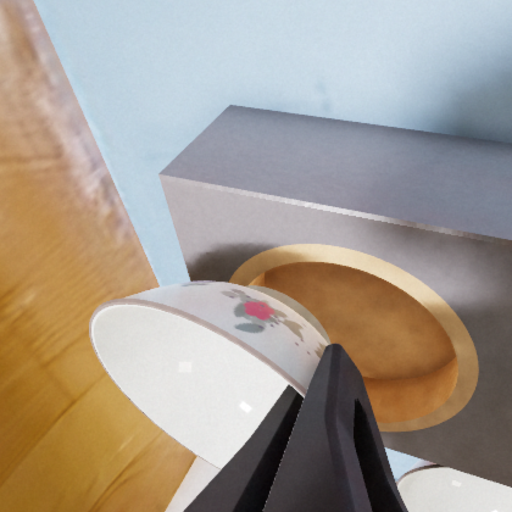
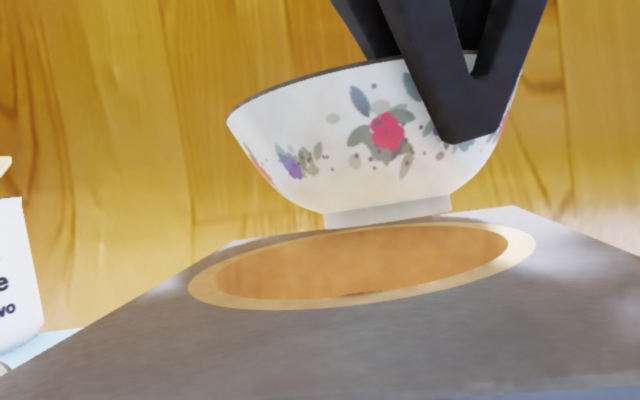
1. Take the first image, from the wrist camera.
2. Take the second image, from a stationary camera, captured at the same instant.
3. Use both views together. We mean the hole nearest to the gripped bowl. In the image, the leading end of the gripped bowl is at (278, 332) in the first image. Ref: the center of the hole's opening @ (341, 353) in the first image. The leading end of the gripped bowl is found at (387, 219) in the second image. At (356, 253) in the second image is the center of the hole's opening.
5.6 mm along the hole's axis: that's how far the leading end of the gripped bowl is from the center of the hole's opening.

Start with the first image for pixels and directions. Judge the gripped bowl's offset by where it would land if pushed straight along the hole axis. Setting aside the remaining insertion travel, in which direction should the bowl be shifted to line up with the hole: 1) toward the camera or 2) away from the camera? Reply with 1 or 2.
2
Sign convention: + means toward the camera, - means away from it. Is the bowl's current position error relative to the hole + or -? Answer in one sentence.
The error is +.
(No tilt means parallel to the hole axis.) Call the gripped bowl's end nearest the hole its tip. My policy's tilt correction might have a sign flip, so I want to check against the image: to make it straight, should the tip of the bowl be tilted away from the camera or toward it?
The tip should be tilted away from the camera.
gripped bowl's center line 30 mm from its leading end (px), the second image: (372, 125)
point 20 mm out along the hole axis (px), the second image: (345, 182)
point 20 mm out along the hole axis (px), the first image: (321, 398)
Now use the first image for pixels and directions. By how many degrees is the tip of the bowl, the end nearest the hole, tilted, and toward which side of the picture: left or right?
5° to the right
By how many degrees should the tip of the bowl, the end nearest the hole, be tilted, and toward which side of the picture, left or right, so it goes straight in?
5° to the left
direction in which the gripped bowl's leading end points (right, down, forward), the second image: [0.15, 0.99, -0.02]
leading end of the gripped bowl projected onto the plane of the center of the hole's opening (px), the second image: (389, 236)
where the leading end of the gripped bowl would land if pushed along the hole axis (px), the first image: (285, 320)
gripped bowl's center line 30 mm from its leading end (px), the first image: (230, 399)
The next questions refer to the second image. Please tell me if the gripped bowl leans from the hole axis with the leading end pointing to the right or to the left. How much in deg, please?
right, 1°
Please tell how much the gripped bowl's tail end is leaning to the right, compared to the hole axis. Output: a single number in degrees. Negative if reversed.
-1
